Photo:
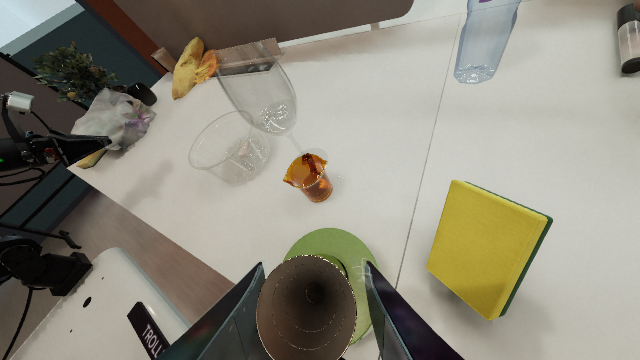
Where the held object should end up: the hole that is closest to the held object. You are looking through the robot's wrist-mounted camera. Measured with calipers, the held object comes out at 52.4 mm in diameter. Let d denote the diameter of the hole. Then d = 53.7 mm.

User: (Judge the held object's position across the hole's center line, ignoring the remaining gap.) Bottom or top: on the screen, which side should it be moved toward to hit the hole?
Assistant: top

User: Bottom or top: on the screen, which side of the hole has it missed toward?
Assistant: bottom

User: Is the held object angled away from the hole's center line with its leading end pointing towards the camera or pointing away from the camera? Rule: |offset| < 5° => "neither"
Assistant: Away

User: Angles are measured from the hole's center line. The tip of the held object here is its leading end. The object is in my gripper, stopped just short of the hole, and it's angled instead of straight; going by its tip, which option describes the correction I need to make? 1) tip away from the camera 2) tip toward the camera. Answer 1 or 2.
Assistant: 2

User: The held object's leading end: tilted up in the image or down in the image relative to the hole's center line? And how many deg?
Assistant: Up, 5°

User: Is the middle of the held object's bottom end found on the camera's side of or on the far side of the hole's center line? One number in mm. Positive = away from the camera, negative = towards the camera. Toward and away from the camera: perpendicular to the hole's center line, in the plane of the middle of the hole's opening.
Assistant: -3

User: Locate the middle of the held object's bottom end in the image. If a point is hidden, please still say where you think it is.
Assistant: (320, 281)

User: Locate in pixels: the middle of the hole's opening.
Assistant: (324, 280)

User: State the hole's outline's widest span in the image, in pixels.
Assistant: 55 px

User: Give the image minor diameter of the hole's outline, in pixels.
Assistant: 46 px

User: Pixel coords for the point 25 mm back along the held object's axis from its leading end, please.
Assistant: (319, 283)

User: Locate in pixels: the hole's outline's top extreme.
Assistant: (330, 255)

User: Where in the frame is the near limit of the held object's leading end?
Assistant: (346, 288)

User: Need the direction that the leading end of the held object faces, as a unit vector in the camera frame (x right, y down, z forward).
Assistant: [0.06, 0.37, 0.93]

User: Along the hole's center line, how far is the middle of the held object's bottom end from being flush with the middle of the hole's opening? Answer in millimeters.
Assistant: Unclear at this size: about 0 to 22 mm. A closer look would settle it.

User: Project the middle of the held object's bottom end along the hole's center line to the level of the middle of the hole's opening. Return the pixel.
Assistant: (326, 283)
